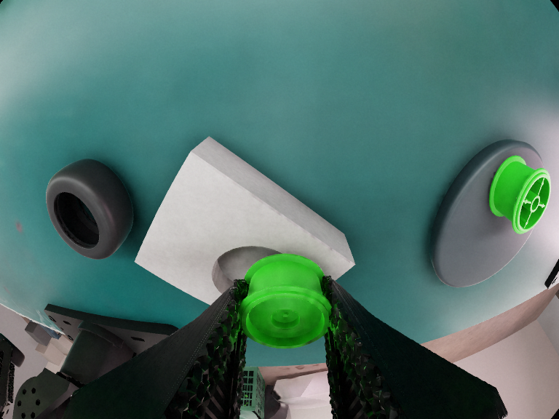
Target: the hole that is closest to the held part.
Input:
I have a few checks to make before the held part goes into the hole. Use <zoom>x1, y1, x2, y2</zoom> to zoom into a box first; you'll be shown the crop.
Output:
<zoom>190, 130, 420, 360</zoom>
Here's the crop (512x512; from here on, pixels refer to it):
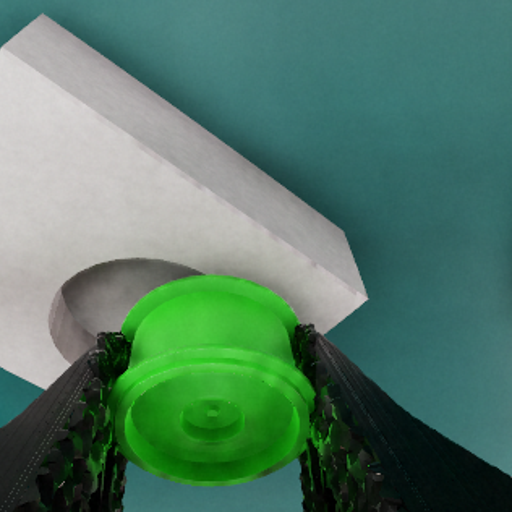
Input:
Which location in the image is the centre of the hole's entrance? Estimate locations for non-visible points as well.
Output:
[146, 335]
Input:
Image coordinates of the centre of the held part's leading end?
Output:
[211, 345]
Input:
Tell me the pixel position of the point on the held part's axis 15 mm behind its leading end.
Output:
[211, 403]
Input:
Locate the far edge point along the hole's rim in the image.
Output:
[147, 394]
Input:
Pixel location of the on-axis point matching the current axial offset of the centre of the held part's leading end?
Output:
[145, 344]
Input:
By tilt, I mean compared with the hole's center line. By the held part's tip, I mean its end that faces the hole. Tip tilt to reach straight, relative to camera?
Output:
7° toward the camera.
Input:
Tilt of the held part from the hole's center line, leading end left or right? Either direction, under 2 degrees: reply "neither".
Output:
neither
